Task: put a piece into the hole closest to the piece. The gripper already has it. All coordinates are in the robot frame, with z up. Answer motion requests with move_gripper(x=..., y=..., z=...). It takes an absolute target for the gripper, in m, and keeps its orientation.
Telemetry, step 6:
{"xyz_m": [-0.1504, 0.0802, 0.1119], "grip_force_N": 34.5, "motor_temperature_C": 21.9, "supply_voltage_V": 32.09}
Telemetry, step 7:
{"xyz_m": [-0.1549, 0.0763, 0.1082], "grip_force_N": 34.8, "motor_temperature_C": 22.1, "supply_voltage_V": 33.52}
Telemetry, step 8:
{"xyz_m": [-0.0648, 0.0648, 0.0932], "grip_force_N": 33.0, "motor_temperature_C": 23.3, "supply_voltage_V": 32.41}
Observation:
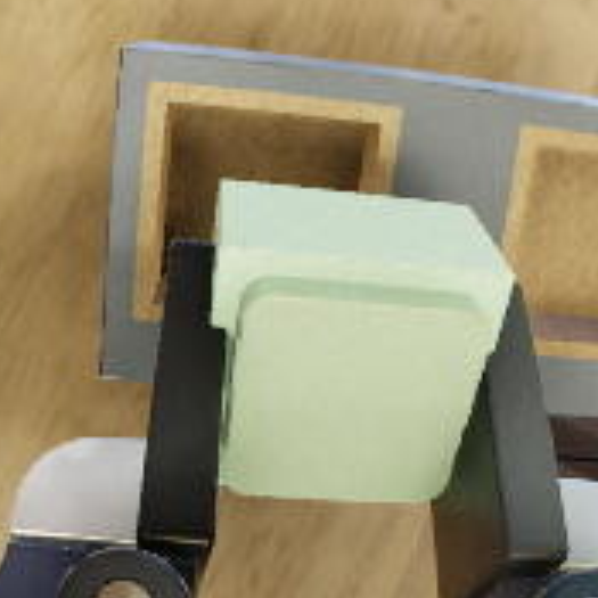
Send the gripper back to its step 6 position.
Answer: move_gripper(x=-0.1504, y=0.0802, z=0.1119)
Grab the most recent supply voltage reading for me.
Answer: 32.41 V
